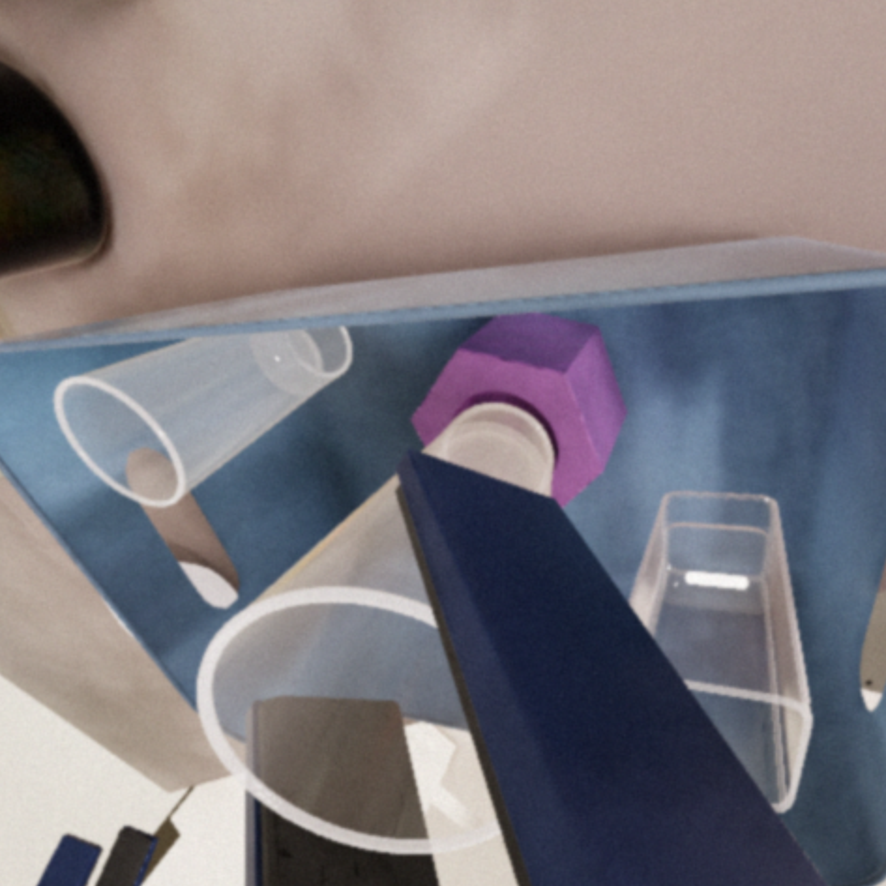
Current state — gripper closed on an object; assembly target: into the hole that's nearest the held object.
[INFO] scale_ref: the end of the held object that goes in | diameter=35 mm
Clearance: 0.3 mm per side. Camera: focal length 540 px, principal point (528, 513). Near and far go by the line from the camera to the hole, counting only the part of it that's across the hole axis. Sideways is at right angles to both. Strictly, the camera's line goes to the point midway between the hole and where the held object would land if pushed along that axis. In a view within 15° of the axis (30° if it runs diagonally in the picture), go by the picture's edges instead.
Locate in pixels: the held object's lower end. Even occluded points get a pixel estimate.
(497, 457)
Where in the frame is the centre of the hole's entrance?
(502, 445)
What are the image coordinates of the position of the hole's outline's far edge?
(477, 481)
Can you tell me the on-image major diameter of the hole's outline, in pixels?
116 px
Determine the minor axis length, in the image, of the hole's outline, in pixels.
93 px
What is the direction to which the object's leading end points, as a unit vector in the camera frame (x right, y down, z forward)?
[0.11, -0.43, 0.89]
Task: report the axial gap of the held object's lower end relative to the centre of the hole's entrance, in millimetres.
6.8 mm
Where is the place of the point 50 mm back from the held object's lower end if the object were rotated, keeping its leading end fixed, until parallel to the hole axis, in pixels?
(419, 565)
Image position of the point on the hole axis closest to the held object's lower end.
(494, 456)
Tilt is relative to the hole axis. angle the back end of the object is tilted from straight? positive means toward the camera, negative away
+16°
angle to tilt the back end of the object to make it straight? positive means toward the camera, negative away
-16°
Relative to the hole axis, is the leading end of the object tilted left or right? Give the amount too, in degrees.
Left, 4°
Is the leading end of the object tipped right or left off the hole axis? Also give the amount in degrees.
Left, 4°
